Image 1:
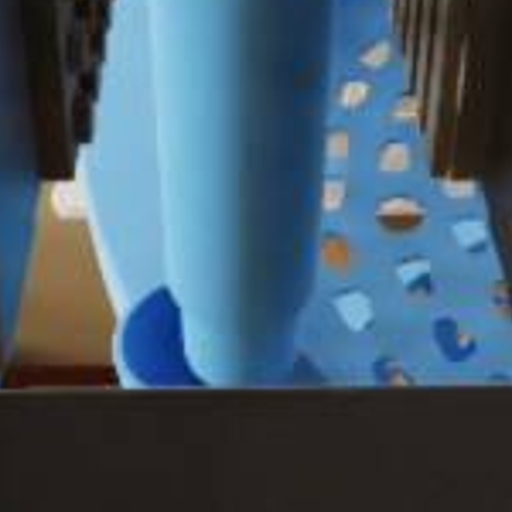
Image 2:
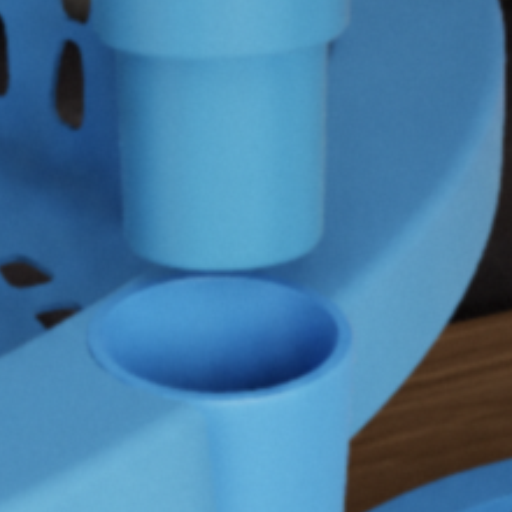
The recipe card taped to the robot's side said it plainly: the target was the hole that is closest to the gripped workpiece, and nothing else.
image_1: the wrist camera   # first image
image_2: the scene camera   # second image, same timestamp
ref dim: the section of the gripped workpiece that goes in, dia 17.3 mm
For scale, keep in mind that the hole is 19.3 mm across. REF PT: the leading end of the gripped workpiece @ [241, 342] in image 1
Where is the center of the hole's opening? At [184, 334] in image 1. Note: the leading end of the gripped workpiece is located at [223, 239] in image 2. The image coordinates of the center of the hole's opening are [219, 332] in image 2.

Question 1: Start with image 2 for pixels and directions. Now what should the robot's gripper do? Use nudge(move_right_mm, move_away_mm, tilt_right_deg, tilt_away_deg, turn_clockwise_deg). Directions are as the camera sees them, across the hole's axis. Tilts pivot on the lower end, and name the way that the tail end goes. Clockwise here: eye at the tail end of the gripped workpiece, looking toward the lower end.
nudge(-0.3, -10.4, 1, -8, 0)
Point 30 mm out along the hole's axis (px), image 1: [148, 205]
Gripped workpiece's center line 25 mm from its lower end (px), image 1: [242, 237]
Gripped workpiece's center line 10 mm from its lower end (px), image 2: [222, 125]
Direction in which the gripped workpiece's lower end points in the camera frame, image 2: [0.04, 0.88, 0.48]
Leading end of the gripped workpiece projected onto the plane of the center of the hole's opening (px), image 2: [223, 273]
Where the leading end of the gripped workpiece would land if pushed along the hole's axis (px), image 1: [244, 355]
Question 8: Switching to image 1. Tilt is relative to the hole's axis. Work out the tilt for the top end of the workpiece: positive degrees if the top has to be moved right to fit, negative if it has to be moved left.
-7.5°
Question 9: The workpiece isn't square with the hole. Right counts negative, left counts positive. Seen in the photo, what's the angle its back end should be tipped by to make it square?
7.5°
